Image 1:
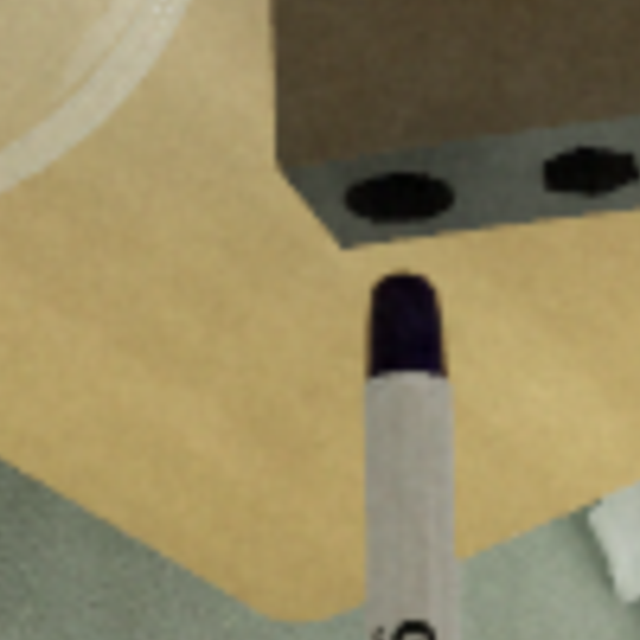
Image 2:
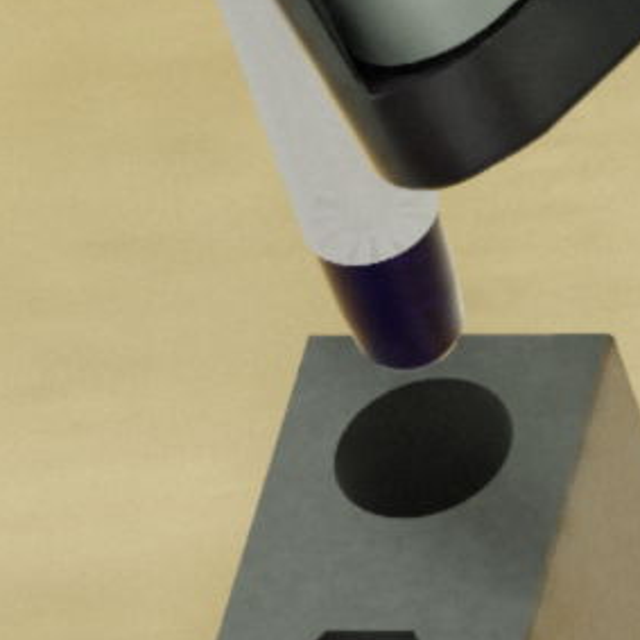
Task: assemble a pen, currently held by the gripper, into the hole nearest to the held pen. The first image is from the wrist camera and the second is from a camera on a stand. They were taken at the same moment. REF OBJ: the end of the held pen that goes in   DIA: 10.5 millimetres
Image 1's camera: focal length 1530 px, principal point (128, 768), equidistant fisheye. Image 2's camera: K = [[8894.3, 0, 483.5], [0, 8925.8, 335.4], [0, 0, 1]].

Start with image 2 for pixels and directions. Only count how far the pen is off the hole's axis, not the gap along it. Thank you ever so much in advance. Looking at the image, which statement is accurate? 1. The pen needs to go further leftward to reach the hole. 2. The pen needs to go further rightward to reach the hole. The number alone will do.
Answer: 1

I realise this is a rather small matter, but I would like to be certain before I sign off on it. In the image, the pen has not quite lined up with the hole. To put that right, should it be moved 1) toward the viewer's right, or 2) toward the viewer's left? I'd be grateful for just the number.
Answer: 2

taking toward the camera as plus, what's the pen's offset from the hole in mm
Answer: +1.9 mm

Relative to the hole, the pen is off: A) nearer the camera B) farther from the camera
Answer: A

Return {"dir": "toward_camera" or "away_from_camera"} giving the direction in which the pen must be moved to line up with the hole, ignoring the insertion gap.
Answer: {"dir": "away_from_camera"}
